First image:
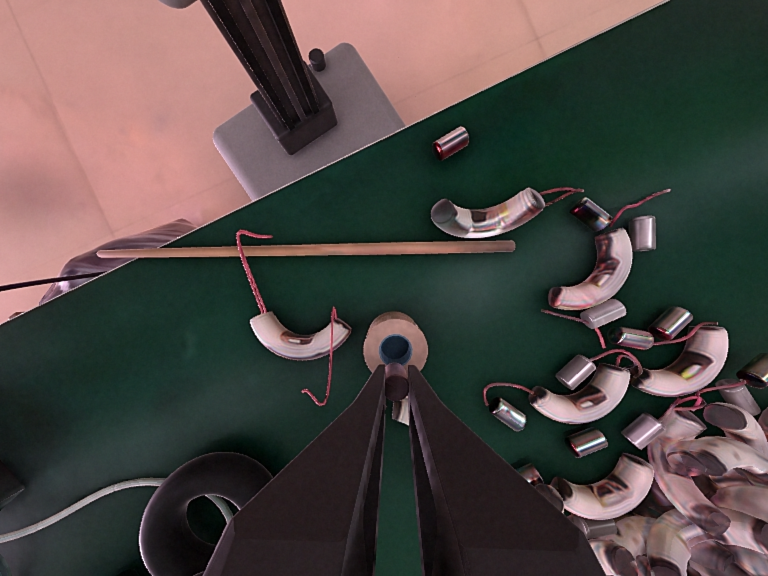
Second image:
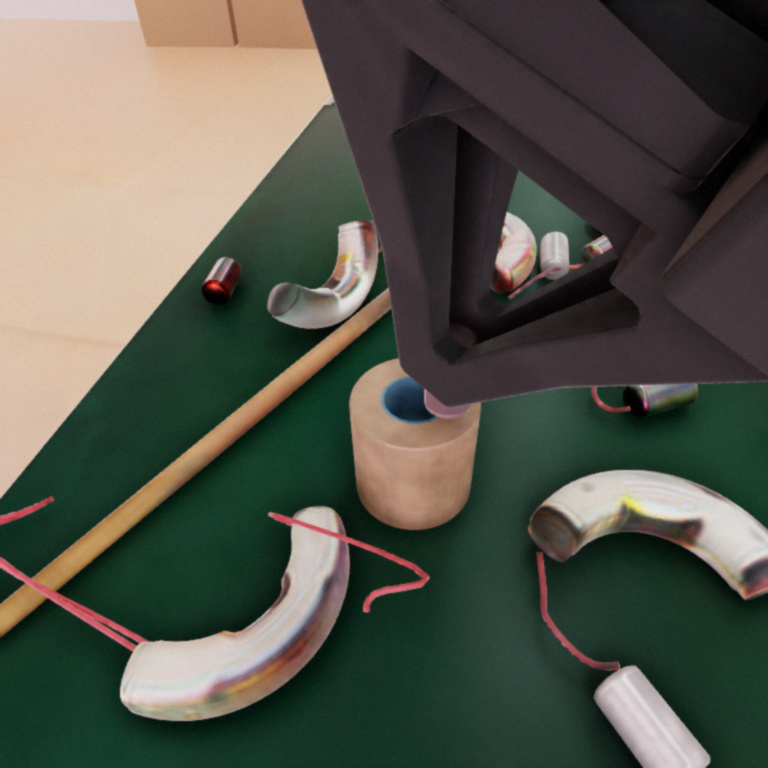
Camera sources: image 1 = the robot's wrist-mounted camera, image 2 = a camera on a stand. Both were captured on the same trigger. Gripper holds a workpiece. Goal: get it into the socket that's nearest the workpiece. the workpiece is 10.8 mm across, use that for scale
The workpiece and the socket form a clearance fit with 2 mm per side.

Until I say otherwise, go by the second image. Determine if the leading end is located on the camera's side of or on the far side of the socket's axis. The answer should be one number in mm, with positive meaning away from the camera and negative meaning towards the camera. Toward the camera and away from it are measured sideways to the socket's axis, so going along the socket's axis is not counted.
-5.6

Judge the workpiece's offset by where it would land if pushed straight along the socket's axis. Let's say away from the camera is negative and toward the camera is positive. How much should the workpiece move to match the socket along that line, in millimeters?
-5.6 mm
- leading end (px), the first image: (394, 373)
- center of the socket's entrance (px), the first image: (395, 350)
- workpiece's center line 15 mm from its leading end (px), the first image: (395, 385)
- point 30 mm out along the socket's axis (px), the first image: (398, 371)
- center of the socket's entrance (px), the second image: (414, 398)
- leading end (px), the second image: (448, 403)
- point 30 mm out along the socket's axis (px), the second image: (416, 294)
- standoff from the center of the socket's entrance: 4.4 mm
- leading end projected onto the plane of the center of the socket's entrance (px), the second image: (447, 417)
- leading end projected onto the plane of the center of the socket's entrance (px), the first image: (394, 370)

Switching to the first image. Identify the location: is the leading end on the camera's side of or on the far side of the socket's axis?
far side

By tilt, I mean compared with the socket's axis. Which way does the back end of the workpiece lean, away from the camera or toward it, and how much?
Toward the camera, 2 degrees.

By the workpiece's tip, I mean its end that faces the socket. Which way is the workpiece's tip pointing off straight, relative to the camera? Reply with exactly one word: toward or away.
away
